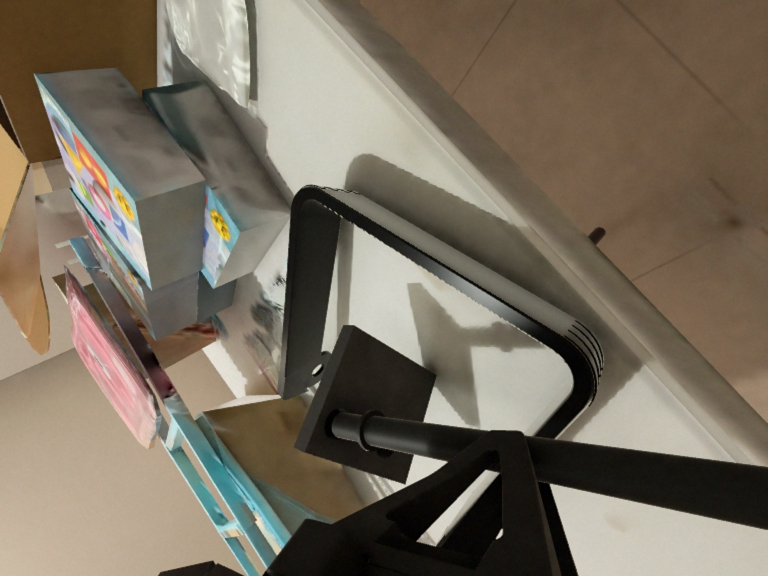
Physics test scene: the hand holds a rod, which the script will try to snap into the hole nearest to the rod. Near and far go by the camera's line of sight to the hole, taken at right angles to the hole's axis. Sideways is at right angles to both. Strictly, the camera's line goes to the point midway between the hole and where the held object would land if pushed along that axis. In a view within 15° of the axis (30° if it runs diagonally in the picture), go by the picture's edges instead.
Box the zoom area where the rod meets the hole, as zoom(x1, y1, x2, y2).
zoom(310, 370, 430, 490)
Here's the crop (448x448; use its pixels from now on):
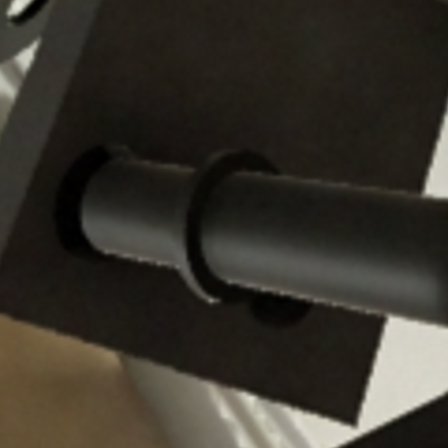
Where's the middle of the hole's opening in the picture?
[103, 203]
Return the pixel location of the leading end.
[117, 205]
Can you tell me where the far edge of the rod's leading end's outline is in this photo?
[149, 216]
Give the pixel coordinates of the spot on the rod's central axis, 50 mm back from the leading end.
[340, 243]
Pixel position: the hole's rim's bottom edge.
[82, 262]
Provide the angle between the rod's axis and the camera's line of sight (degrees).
39°
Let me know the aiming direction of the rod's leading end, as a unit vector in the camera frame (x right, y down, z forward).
[-0.70, 0.15, 0.70]
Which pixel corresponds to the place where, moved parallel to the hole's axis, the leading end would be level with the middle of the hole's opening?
[97, 198]
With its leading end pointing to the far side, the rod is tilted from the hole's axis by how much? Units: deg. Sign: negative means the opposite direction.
-1
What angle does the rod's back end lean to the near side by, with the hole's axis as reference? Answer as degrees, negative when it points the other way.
-1
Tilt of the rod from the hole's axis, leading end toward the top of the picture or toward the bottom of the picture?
Down
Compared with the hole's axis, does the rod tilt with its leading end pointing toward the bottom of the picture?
Yes
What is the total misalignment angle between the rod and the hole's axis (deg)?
6°
